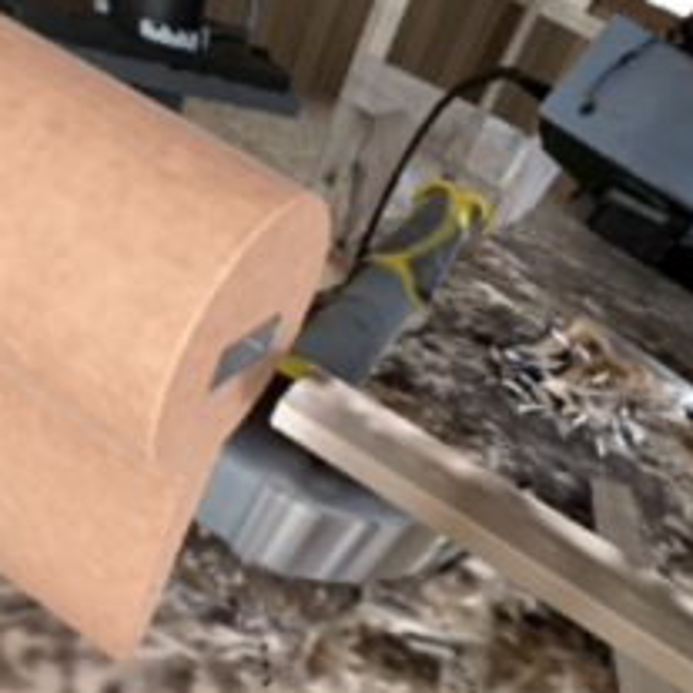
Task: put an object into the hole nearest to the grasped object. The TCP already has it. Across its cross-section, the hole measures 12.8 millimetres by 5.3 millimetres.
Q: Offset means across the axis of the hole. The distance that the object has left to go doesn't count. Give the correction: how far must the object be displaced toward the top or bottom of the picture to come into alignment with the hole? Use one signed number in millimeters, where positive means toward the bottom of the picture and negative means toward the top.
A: -1.3 mm

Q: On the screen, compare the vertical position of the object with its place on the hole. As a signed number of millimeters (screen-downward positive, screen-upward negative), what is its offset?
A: +1.3 mm

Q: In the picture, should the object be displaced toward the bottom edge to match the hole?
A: No
